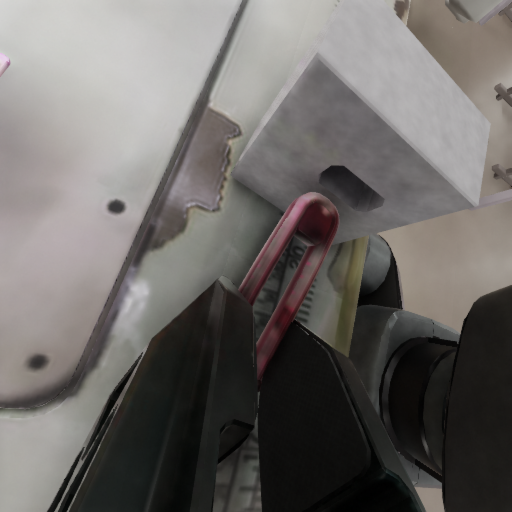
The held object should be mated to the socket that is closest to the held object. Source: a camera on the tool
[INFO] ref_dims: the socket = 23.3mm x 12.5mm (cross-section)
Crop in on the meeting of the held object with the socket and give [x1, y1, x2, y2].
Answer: [220, 80, 480, 340]
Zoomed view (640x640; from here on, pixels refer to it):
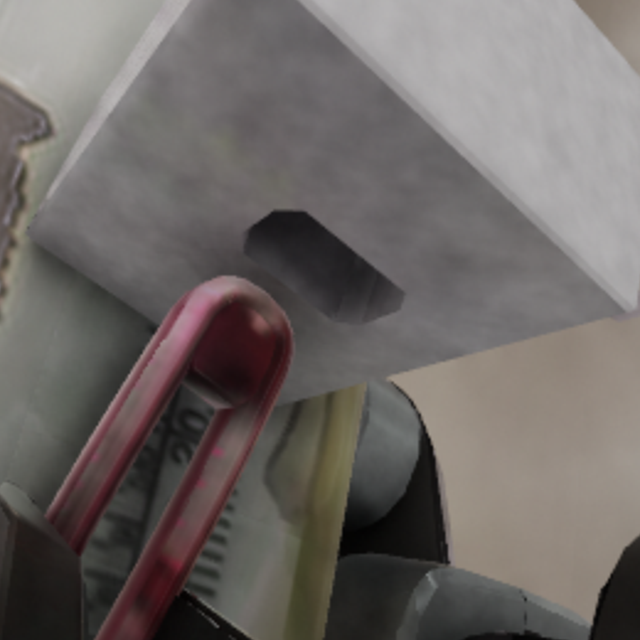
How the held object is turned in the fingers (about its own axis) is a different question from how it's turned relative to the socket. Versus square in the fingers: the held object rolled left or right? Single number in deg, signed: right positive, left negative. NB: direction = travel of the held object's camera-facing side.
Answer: +1
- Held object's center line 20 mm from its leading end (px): (191, 412)
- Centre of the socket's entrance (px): (321, 271)
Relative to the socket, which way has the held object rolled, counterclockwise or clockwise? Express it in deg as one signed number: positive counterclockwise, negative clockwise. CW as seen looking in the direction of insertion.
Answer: 0
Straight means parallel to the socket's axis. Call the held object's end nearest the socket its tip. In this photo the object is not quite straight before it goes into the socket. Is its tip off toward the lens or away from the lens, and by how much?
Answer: Toward the lens, 4°
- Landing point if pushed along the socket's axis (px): (265, 274)
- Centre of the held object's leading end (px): (256, 296)
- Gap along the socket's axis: 4.0 mm
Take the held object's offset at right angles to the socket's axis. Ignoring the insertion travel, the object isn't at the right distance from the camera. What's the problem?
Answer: It's too far from the camera.
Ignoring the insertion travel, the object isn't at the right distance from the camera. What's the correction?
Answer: Bring it closer to the camera.
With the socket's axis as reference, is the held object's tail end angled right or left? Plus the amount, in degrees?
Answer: 7° left
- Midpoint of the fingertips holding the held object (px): (87, 547)
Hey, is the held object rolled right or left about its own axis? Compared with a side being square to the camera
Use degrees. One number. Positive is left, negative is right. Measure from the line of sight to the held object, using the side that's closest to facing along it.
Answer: -24
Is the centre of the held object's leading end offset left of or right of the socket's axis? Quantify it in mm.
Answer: 7.1 mm left
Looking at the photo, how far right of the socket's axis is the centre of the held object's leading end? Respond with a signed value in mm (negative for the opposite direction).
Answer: -7.1
